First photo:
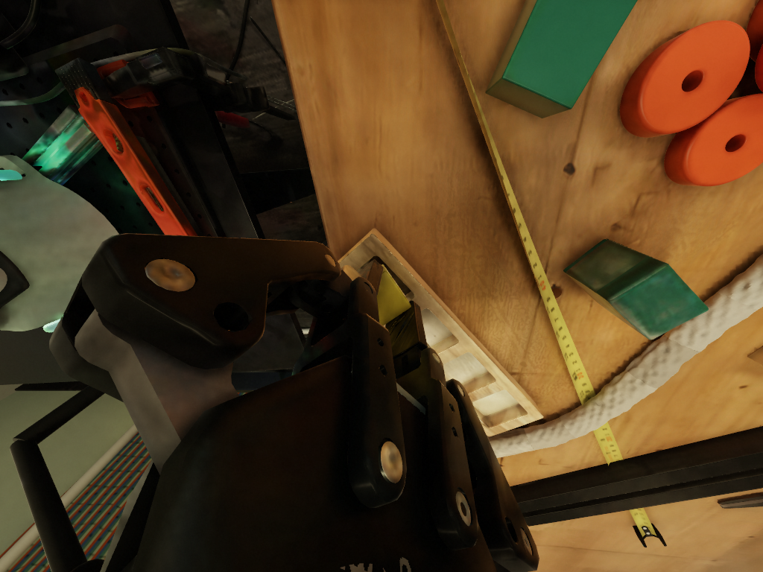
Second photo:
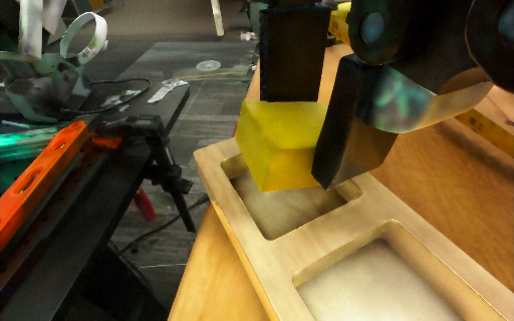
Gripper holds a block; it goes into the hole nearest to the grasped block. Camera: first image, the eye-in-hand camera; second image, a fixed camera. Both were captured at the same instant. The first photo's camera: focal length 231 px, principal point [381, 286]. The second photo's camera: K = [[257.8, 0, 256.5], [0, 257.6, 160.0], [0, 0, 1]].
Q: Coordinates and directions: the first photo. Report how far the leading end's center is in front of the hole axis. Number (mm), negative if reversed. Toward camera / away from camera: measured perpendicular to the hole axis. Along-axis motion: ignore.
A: 1.9
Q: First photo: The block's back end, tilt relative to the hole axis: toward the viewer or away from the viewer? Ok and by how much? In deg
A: toward, 12°
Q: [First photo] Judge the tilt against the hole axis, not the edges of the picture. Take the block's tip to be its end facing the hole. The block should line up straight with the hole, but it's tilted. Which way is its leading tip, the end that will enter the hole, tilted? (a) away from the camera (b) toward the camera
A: a
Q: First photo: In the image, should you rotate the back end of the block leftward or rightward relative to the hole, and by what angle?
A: Leftward, 9°
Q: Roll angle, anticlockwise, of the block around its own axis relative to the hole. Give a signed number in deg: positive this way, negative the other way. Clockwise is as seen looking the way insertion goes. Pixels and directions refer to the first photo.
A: -8
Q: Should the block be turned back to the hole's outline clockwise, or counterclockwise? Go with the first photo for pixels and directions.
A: counterclockwise
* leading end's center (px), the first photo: [374, 295]
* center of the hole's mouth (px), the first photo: [375, 292]
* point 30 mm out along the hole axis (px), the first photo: [369, 318]
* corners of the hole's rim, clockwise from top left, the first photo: [335, 288], [376, 253], [416, 296], [375, 324]
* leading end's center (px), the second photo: [288, 160]
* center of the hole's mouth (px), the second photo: [286, 177]
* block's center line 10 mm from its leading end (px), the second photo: [296, 136]
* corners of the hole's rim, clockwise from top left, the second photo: [218, 163], [299, 132], [366, 193], [267, 244]
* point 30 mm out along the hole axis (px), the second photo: [290, 105]
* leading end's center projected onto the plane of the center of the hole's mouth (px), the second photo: [288, 173]
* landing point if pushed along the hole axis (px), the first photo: [375, 290]
